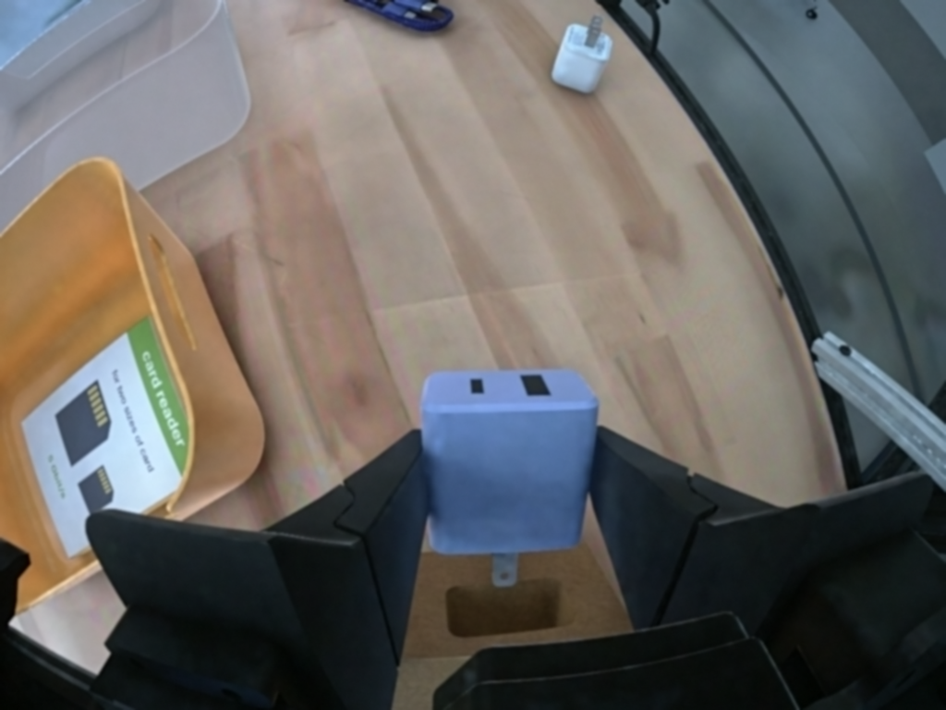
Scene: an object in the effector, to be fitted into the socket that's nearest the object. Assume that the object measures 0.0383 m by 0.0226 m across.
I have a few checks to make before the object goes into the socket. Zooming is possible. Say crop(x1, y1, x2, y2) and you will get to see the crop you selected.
crop(240, 200, 750, 710)
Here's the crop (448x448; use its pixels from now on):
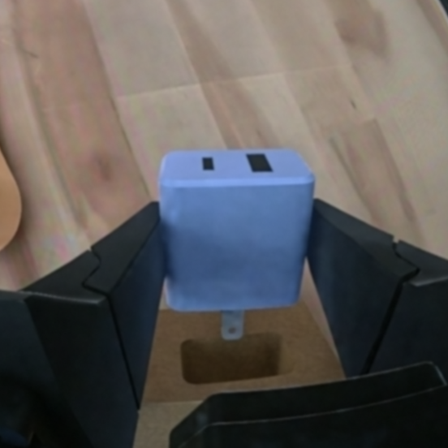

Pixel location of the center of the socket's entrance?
(236, 357)

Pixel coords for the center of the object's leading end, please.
(230, 323)

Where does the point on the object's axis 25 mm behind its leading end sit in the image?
(232, 263)

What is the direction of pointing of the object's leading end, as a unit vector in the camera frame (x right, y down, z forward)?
[0.01, 0.95, 0.30]

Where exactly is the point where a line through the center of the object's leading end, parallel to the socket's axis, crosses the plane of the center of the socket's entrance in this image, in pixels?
(228, 367)

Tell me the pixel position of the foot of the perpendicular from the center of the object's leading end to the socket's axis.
(238, 313)

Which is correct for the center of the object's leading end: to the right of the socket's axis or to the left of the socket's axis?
left

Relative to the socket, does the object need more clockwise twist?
No.

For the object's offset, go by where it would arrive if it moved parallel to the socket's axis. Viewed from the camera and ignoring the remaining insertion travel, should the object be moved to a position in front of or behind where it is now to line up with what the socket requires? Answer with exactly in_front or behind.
behind

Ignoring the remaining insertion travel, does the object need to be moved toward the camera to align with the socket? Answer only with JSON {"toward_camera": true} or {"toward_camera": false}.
{"toward_camera": false}

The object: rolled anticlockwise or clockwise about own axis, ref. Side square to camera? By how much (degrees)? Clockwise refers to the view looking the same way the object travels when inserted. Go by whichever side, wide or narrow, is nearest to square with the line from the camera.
anticlockwise, 6°

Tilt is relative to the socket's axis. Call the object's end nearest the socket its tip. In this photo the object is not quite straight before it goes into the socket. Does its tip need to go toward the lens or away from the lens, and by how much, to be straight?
Toward the lens, 6°

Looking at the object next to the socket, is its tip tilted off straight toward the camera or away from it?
Its tip is tilted off away from the camera.
